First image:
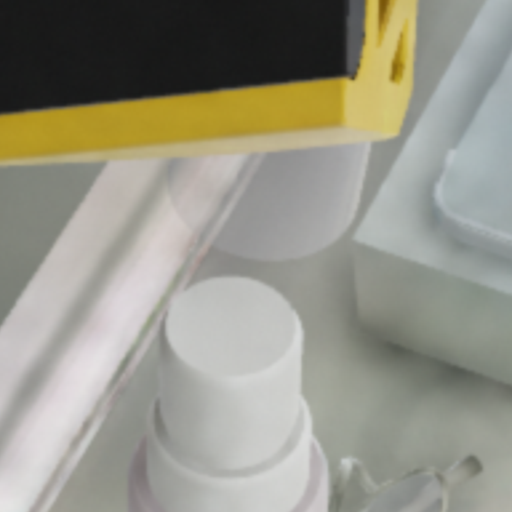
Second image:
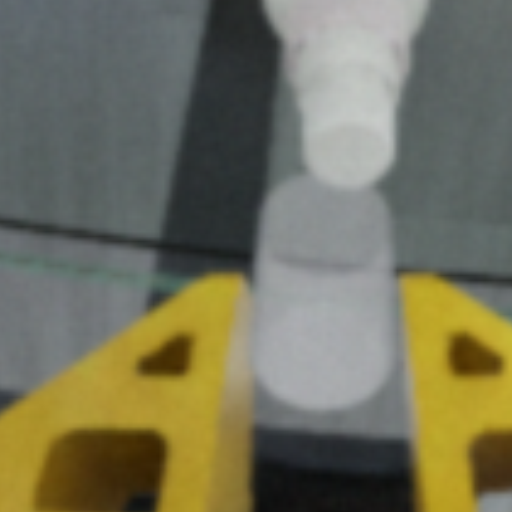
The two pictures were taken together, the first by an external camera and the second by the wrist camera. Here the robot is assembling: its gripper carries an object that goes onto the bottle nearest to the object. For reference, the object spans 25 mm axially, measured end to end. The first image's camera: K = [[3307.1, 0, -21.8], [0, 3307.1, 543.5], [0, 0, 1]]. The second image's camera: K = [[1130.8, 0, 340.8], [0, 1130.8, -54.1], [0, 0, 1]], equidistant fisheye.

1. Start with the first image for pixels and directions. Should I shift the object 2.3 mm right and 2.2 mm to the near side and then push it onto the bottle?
No. That move goes the wrong way. Swing the object's tail end 6 deg left, pivoting on its leading end. Shift the object 2.3 mm left and 2.2 mm to the near side. Then slide it straight on.
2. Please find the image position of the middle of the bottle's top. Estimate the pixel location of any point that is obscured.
[231, 324]
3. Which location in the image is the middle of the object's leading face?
[263, 185]
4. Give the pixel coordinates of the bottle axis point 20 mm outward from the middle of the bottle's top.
[236, 170]
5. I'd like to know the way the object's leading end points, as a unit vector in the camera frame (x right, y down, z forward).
[-0.05, 0.56, 0.83]
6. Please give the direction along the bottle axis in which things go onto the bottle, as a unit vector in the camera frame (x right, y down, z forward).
[0.04, 0.59, 0.80]
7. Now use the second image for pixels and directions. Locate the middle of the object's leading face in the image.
[325, 225]
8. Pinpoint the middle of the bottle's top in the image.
[348, 156]
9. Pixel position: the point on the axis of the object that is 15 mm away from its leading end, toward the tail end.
[323, 304]
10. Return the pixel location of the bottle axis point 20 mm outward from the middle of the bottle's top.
[346, 258]
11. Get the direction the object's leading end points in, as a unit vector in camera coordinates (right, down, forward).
[0.01, -0.38, 0.92]
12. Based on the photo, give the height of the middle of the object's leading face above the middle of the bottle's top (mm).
15.8
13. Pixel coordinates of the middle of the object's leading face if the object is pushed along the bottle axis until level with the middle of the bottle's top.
[328, 146]
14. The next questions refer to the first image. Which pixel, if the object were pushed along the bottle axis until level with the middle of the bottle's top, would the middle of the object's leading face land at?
[257, 307]
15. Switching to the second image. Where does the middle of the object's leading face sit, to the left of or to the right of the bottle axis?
Left
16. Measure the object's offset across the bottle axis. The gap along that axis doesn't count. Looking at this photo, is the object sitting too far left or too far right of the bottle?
It's sitting too far left.
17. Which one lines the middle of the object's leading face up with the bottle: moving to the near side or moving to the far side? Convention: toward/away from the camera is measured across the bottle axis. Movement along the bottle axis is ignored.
Far side
